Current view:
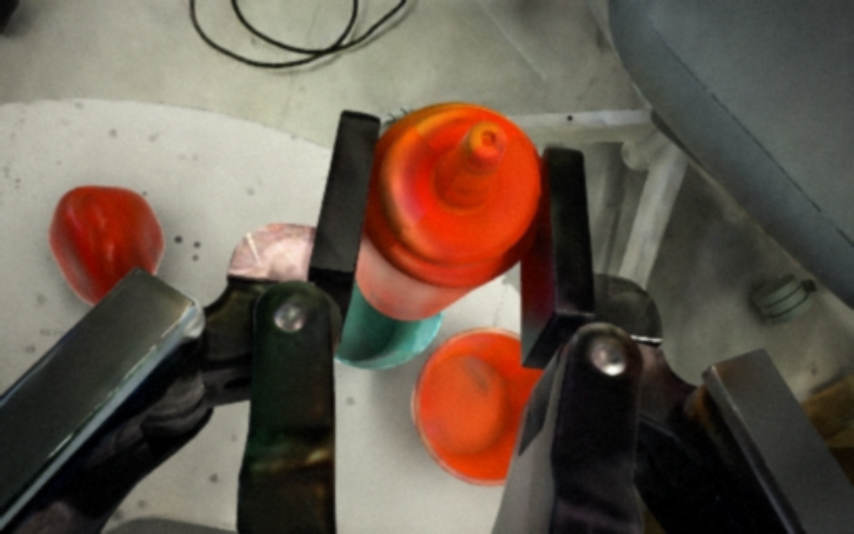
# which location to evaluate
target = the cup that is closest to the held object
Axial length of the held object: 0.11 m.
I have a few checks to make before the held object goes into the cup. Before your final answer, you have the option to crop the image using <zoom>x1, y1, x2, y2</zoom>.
<zoom>200, 0, 680, 480</zoom>
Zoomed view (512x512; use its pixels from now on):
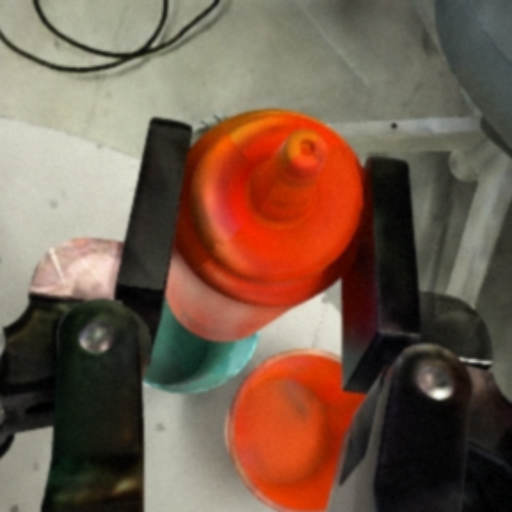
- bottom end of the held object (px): [224, 282]
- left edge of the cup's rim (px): [110, 314]
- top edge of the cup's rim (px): [186, 245]
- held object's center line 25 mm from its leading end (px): [234, 274]
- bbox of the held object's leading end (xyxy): [164, 223, 282, 341]
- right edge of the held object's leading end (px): [282, 284]
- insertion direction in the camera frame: [-0.21, 0.20, 0.96]
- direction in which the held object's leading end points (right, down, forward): [-0.13, 0.08, 0.99]
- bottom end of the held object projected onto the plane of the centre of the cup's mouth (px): [210, 296]
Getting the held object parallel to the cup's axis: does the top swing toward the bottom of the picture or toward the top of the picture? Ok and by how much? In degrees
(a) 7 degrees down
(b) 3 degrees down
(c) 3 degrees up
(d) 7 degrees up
d
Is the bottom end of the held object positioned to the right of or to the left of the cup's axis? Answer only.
right
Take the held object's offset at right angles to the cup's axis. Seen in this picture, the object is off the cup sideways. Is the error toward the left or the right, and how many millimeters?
Toward the right, 7.8 mm
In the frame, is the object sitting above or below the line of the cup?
Above
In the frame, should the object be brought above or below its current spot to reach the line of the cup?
Below
